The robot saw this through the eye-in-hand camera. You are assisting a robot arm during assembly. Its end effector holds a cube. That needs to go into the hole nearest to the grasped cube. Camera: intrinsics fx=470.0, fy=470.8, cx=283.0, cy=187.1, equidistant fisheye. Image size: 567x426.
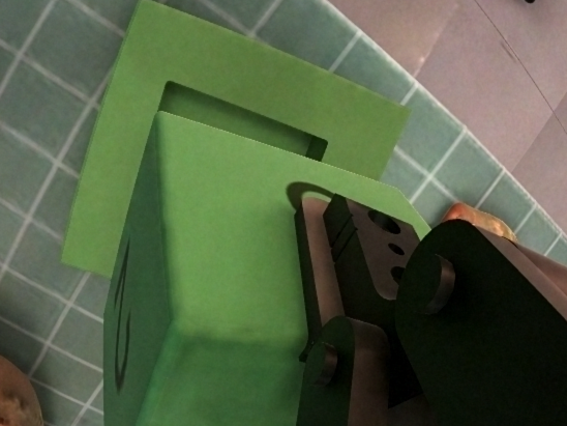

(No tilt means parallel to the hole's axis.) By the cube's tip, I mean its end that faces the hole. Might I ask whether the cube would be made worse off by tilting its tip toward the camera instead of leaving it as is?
Yes
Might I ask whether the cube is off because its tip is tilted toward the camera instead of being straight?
Yes
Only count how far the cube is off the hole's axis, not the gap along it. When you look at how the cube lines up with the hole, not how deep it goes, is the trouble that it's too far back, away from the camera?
No
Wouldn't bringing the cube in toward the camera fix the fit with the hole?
No
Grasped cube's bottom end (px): x=245, y=253
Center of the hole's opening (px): x=224, y=187
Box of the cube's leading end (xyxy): [90, 107, 406, 342]
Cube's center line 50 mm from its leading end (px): x=293, y=402
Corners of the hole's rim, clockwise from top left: x=168, y=79, x=334, y=142, x=274, y=277, x=117, y=232
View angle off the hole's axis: 20.7°
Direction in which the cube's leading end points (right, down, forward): [-0.26, -0.53, 0.81]
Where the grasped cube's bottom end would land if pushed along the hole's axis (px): x=220, y=167
